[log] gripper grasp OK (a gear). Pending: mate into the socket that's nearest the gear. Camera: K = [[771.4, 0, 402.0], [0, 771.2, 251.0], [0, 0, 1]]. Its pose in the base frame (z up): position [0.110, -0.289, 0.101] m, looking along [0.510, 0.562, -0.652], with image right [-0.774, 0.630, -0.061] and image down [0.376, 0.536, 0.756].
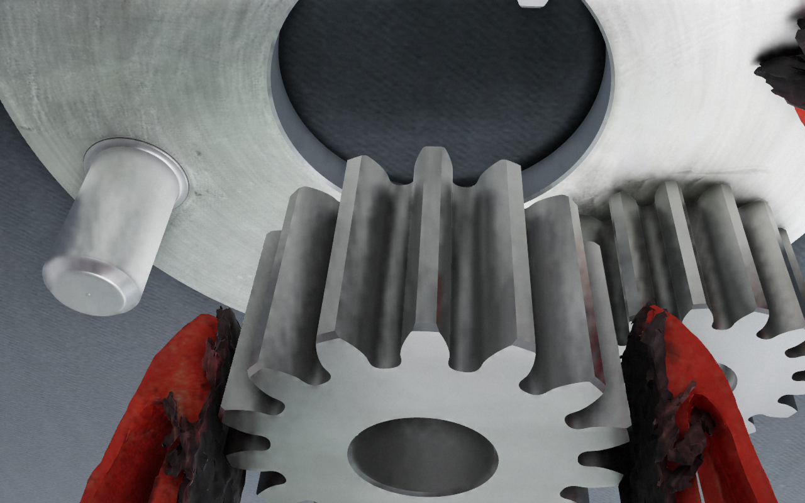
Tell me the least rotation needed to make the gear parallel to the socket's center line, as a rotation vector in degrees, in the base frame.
[-3, 3, 0]
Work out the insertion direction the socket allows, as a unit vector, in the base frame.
[0.00, 0.00, -1.00]
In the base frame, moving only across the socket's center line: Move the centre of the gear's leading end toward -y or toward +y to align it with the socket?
-y
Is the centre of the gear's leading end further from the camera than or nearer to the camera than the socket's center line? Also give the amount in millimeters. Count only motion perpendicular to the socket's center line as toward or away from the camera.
Further, 3 mm
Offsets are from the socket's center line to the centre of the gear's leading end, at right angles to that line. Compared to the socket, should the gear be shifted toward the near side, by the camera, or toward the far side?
Toward the near side, 3 mm.
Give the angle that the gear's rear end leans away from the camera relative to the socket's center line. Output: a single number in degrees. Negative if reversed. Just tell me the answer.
-4.6
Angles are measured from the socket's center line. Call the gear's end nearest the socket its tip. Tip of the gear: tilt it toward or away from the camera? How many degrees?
Toward, 4.6°
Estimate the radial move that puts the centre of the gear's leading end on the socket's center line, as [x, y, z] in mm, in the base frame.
[-2.0, -2.6, 0.0]
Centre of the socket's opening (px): (438, 102)
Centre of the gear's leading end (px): (430, 279)
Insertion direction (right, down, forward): [0.06, -0.76, 0.65]
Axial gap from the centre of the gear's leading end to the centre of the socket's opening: 31 mm
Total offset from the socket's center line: 3 mm
